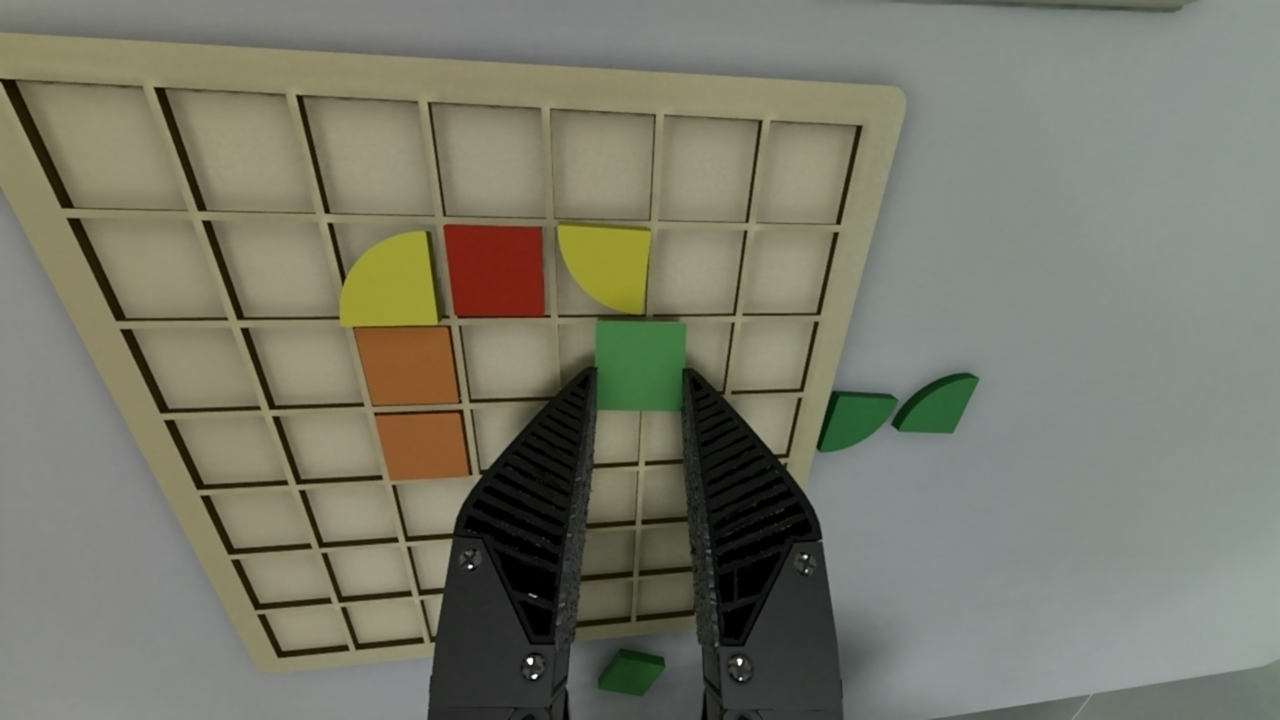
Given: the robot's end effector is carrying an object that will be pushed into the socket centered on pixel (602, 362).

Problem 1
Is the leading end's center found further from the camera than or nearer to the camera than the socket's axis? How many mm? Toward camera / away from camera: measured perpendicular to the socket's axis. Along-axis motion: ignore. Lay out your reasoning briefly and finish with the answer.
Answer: Leading end at (640, 364), socket at (602, 362)
Gap along the axis ≈ 13.3 mm
Pushed straight in, it lands at (634, 347)
Its miss has a component of 7.9 px nearer to the camera
Scale that way ≈ 2.73 px/mm
Offset = 7.9 / 2.73 = 2.9 mm
Answer: 2.9 mm nearer

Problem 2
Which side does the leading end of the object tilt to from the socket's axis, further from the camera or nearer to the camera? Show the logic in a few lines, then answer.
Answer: Leading end at (640, 364)
10 mm back along its center line: (640, 370)
If it were straight, that would be at (644, 379)
The difference has a component of 9.5 px nearer to the camera
At about 3.13 px/mm, that's 9.5 / 3.13 = 3.0 mm
Its back end leans asin(3.0 / 10) = 17° that way, so its leading end points further from the camera
Answer: Further

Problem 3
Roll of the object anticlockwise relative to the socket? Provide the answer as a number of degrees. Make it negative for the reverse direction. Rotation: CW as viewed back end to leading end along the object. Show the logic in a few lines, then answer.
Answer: Across its leading end, its midline runs from (596, 363) to (683, 365)
Matched to the socket, that would run from (596, 363) to (683, 365)
So it's rolled about 0°
Answer: 0

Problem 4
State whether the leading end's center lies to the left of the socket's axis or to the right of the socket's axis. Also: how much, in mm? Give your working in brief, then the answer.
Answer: Leading end at (640, 364), socket at (602, 362)
Gap along the axis ≈ 13.3 mm
Pushed straight in, it lands at (634, 347)
Its miss has a component of 34.9 px to the right
Scale that way ≈ 3.01 px/mm
Offset = 34.9 / 3.01 = 11.6 mm
Answer: 11.6 mm right

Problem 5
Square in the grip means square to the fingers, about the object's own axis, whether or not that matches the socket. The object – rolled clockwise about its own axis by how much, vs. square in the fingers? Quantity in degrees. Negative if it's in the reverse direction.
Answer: 0

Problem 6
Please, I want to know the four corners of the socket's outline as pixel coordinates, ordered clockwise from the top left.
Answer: (557, 323), (646, 322), (642, 398), (560, 400)

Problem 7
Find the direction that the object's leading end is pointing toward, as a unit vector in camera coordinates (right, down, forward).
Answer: [0.00, -0.14, 0.99]
